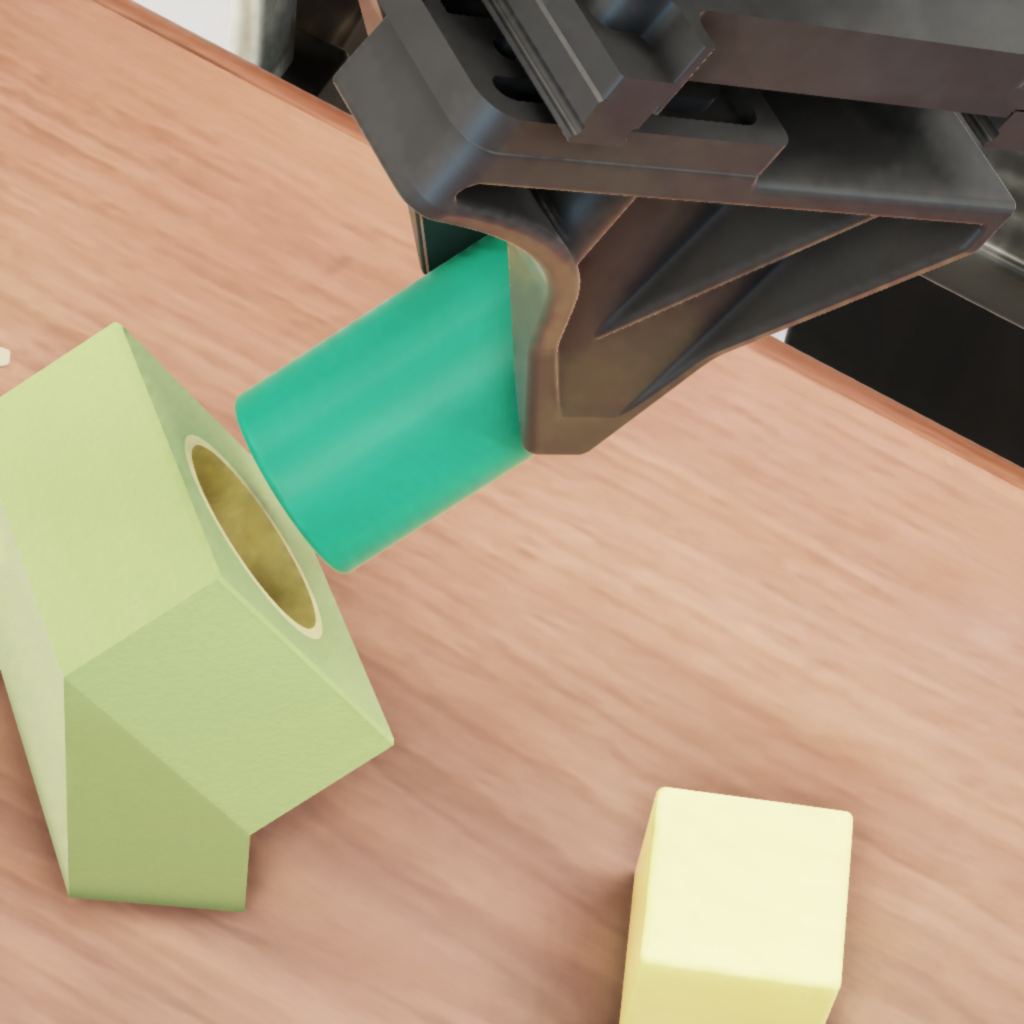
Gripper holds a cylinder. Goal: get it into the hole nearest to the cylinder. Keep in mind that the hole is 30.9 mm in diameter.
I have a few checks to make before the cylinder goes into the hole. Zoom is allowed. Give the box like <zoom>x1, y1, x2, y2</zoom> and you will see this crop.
<zoom>20, 280, 490, 750</zoom>
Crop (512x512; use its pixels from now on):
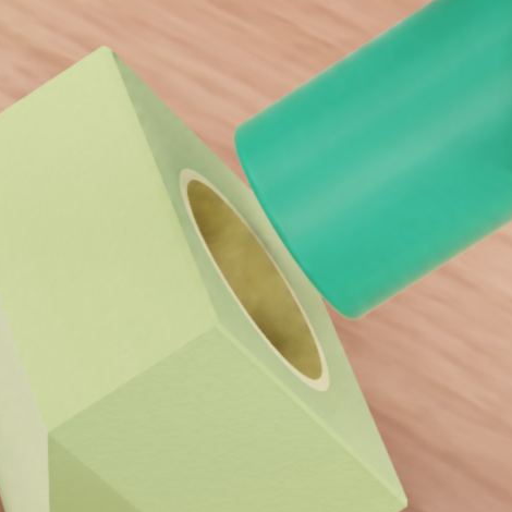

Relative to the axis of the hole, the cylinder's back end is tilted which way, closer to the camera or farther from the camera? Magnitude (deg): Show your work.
If it were straight, the cylinder would be seen about 79° from end-on
It's seen about 80° from end-on
Its back end leans 80 - 79 = 1° farther from the camera, so its leading end points closer to the camera
Answer: Farther, 1°

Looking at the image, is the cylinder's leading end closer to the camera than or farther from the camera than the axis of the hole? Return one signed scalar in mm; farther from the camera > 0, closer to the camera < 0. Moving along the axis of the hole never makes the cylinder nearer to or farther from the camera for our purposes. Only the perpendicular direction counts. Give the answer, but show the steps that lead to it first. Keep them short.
Leading end at (293, 225), hole at (255, 279)
Gap along the axis ≈ 7.7 mm
Pushed straight in, it lands at (244, 257)
Its miss has a component of 3.2 px farther from the camera
Scale that way ≈ 1.58 px/mm
Offset = 3.2 / 1.58 = 2.0 mm
Answer: 2.0

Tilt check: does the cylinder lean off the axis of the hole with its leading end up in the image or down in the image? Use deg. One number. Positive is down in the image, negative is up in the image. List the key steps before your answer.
Leading end at (293, 225)
30 mm back along its center line: (487, 105)
If it were straight, that would be at (484, 102)
The difference has a component of 3.7 px down in the image
At about 7.72 px/mm, that's 3.7 / 7.72 = 0.5 mm
Its back end leans asin(0.5 / 30) = 1° that way, so its leading end points up in the image
Answer: -1

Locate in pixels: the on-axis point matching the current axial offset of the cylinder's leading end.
(304, 248)
